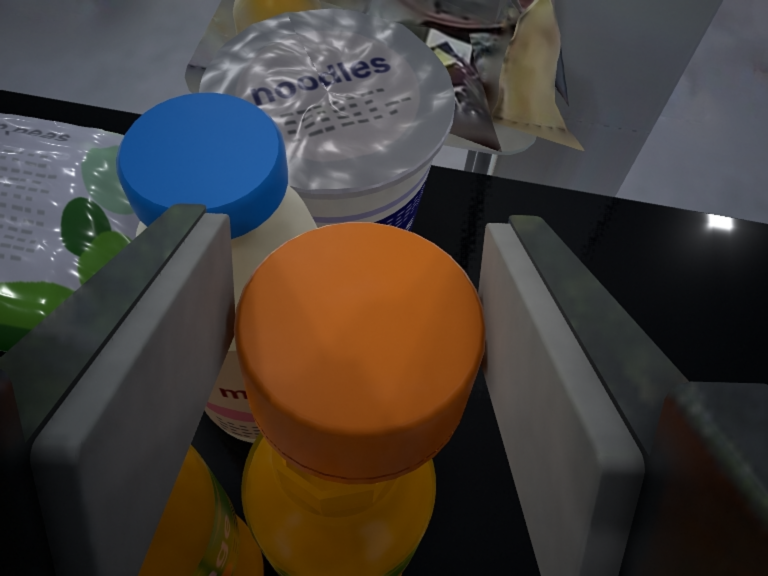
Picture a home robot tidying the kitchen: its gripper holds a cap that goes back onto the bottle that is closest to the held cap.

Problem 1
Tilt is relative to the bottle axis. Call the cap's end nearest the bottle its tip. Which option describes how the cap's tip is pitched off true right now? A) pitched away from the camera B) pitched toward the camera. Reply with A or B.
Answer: B

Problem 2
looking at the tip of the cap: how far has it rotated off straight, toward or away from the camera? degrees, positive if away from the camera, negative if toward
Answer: -3°

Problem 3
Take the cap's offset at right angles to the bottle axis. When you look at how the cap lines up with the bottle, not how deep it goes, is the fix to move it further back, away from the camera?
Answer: Yes

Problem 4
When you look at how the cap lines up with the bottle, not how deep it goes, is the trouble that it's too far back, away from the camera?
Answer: No

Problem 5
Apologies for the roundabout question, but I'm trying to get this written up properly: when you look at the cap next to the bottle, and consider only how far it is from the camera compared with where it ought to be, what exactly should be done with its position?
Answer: Move it farther from the camera

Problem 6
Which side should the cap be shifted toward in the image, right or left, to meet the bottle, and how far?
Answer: Left, 3.9 mm

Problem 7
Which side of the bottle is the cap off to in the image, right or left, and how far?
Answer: Right, 3.9 mm
